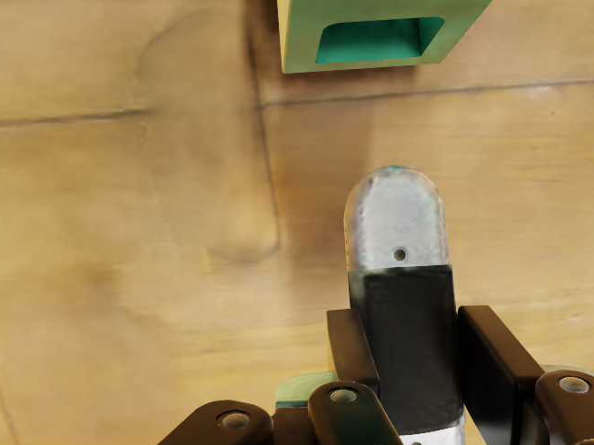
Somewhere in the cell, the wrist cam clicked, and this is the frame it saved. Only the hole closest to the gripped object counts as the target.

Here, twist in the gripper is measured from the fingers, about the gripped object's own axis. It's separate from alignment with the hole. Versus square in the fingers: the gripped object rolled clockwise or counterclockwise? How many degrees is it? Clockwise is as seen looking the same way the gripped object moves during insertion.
Counterclockwise, 4.9 degrees

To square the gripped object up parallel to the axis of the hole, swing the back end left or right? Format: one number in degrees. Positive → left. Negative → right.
0.6

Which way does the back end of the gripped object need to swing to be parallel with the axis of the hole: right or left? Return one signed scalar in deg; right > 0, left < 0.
-0.6

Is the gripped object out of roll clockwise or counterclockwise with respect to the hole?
Counterclockwise

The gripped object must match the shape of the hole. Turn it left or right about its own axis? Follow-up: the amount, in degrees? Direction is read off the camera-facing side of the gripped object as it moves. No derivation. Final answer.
Right, 5.8 degrees

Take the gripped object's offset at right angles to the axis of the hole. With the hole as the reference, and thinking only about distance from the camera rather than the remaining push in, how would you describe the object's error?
Further from the camera than the target

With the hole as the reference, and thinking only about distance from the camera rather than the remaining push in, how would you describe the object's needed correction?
Closer to the camera

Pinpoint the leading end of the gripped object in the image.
(387,170)

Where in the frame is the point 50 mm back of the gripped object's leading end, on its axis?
(405,371)

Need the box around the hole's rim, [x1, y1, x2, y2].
[314, 15, 449, 64]

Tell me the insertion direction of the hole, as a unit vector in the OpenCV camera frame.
[-0.07, -1.00, 0.03]

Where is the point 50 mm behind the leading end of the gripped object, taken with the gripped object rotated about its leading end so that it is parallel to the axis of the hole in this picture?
(403,371)

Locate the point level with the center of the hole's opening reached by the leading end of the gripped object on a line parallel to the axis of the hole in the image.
(378,45)
